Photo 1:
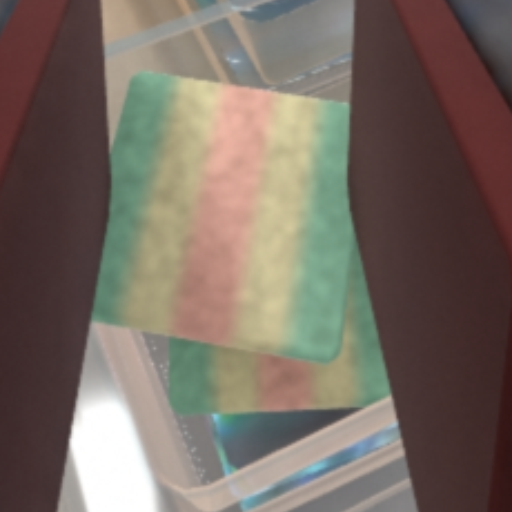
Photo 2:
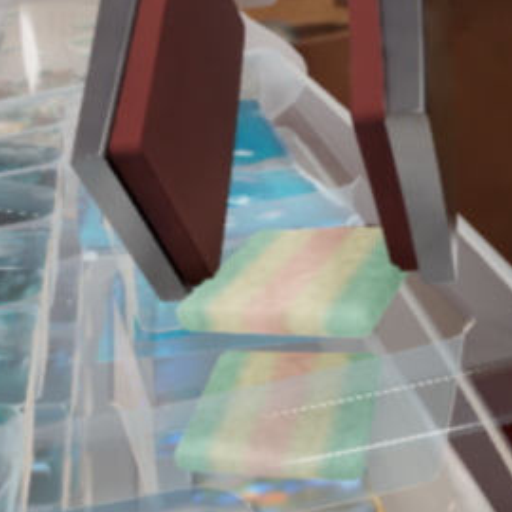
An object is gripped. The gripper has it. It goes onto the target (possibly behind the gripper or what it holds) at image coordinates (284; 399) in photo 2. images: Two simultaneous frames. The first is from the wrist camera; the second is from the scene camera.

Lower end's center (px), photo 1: [227, 213]
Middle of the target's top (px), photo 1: [279, 283]
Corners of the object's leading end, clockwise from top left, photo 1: [134, 82], [365, 119], [337, 369], [70, 320]
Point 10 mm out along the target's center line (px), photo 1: [275, 236]
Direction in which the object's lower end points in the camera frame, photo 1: [-0.01, 0.58, 0.82]
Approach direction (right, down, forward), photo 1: [0.07, 0.63, 0.78]
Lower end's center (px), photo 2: [308, 289]
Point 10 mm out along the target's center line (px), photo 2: [277, 323]
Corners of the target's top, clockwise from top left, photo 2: [220, 347], [383, 350], [362, 464], [170, 452]
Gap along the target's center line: 14 mm
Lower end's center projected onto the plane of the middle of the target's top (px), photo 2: [316, 401]
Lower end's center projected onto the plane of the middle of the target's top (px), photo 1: [238, 283]
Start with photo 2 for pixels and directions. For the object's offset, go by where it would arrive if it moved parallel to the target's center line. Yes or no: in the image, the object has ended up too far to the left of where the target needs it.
No
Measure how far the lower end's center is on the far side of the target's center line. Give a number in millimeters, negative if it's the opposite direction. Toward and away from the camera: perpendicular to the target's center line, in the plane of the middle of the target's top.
-1
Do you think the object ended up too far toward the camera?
Yes
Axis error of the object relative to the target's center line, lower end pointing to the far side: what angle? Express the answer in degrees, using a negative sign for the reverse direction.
-5
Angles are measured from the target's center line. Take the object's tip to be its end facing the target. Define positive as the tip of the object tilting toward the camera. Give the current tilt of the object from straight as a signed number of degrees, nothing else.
5
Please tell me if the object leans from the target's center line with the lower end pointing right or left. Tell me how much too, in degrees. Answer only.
Right, 3 degrees
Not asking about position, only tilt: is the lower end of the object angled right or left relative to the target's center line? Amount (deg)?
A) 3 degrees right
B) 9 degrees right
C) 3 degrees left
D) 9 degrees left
A
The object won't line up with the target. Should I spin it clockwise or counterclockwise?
Spin it 12° counterclockwise.
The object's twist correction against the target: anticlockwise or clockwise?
The twist correction is anticlockwise.
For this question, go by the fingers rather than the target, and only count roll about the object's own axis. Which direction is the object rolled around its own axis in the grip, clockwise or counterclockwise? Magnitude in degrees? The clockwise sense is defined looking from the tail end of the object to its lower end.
Clockwise, 11 degrees
